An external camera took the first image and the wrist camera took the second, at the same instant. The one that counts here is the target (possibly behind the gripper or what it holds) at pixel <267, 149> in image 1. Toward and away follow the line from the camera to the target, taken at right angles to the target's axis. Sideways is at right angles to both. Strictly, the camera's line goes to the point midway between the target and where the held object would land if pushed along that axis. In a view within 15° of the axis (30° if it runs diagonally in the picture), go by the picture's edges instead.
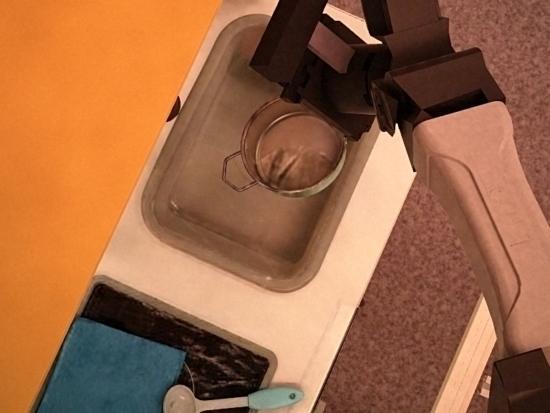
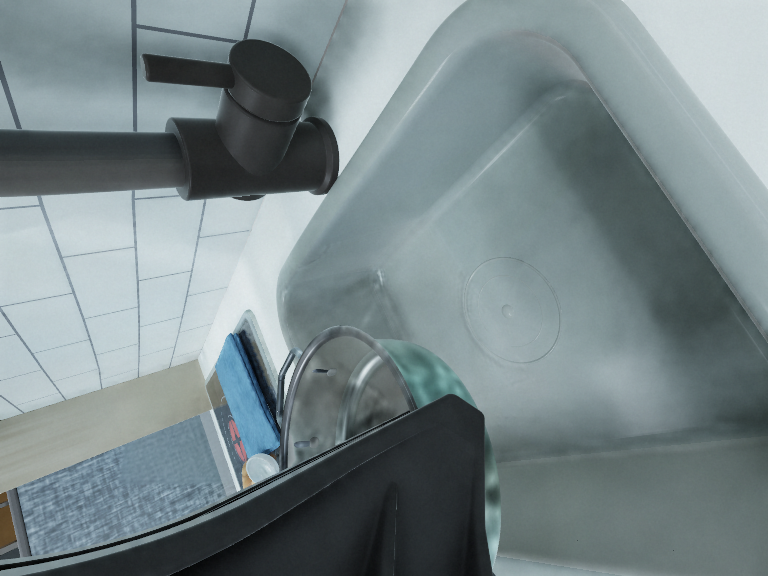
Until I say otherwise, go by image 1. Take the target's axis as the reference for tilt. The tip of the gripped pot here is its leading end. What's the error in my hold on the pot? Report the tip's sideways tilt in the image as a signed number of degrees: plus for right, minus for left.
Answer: 15°
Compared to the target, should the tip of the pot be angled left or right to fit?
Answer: Left.
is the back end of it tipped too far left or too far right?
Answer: left
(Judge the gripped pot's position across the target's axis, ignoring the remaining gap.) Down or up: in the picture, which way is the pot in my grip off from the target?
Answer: down
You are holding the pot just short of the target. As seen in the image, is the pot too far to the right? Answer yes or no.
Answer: Yes
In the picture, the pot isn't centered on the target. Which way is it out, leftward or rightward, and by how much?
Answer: Rightward, 30.8 mm
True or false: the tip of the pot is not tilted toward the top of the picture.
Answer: True
